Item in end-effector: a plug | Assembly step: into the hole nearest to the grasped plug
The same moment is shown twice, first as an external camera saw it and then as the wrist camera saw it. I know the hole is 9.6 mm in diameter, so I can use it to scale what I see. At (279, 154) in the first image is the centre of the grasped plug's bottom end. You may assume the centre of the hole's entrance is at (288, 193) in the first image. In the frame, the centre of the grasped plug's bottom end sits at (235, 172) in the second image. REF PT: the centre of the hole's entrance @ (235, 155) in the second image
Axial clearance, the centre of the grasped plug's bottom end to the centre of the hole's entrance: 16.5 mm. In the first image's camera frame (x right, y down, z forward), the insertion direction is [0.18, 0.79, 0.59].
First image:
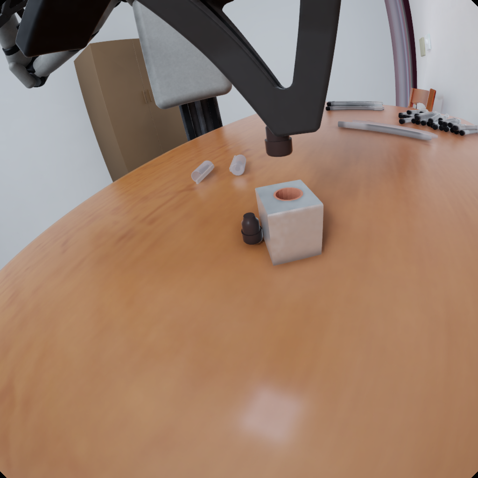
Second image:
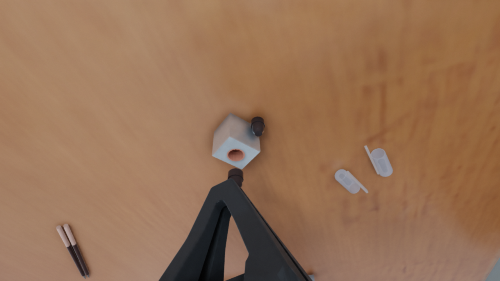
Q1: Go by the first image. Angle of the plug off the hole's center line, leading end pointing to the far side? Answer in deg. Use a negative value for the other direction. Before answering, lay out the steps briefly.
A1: If it were straight, the plug would be seen about 73° from end-on
It's seen about 73° from end-on
Its tail end leans 73 - 73 = 0°
Answer: 0

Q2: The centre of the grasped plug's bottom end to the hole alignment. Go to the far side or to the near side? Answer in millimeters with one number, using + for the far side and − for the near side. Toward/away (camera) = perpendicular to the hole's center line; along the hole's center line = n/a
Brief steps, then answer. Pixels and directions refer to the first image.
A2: The first image: leading end at (279, 154), hole at (288, 193)
The second image: leading end at (235, 172), hole at (235, 155)
Let g be the gap along the axis, d the offset away from the first image's camera, and s the offset to the right in the first image
s ≈ -1.7 mm
In the first image it looks 13.8 mm out along the axis: 0.89 g + 0.45 d = 13.8
In the second image it looks -0.1 mm across the axis (right is positive): 0.66 d - 0.75 s = -0.1
Solving: g = 16.6 mm, d = -2.1 mm
Answer: 2.1
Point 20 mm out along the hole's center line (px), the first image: (283, 142)
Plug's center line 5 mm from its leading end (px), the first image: (278, 140)
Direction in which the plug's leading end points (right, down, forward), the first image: [0.16, 0.79, 0.59]
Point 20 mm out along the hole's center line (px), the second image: (235, 179)
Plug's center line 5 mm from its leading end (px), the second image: (235, 178)
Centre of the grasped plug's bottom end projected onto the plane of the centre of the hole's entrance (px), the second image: (235, 152)
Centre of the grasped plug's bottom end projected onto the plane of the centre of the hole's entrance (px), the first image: (284, 196)
